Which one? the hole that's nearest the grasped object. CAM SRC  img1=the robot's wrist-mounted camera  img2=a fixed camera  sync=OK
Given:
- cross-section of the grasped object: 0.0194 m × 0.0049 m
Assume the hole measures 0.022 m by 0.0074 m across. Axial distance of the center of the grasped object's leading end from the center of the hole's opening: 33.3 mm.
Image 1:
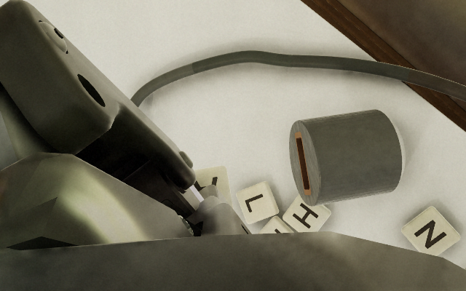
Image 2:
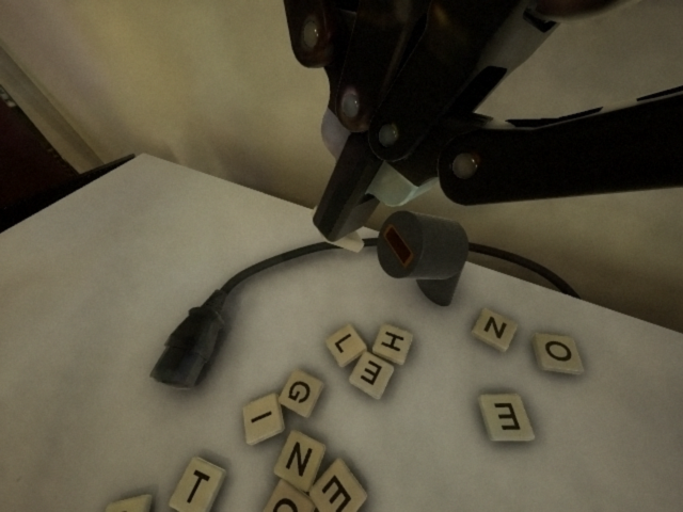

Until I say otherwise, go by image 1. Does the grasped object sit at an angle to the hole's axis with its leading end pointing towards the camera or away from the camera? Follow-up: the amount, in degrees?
14 degrees away
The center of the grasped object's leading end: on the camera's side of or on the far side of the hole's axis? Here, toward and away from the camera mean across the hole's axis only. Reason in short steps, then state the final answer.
Image 1: leading end at x=228, y=189, hole at x=302, y=163
Image 2: leading end at x=354, y=234, hole at x=397, y=244
Let g be the gap along the axis, d the offset away from image 1's camera, and s the offset downward in image 1
s ≈ 5.7 mm
In image 1 it looks 29.5 mm out along the axis: 0.95 g + 0.31 d = 29.5
In image 2 it looks -2.3 mm across the axis (down is positive): 0.8 d + 0.6 s = -2.3
Solving: g = 33.4 mm, d = -7.2 mm
So: camera's side
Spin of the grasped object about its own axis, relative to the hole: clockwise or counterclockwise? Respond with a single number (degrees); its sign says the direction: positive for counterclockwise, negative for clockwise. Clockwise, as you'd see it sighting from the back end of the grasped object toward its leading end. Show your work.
Across its leading end, its midline runs from x=224, y=165 to x=233, y=214
Matched to the hole, that would run from x=224, y=165 to x=232, y=214
So it's rolled about 2° counterclockwise
So: 2
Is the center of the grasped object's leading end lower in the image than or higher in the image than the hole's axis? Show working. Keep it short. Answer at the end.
Leading end at x=228, y=189, hole at x=302, y=163
Gap along the axis ≈ 33.3 mm
Pushed straight in, it lands at x=310, y=176
Its miss has a component of 14.1 px down in the image
Scale that way ≈ 2.47 px/mm
Offset = 14.1 / 2.47 = 5.7 mm
So: lower
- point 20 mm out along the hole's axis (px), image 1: x=256, y=170
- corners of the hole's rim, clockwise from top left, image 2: x=391, y=226, x=411, y=253, x=403, y=264, x=385, y=236
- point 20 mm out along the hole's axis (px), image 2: x=366, y=241
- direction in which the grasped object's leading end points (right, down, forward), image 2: [0.74, 0.23, 0.63]
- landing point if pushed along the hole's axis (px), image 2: x=409, y=241
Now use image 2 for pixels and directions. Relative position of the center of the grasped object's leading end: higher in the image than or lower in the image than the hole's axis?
higher
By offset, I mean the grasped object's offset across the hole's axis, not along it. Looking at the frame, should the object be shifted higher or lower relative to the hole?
Lower
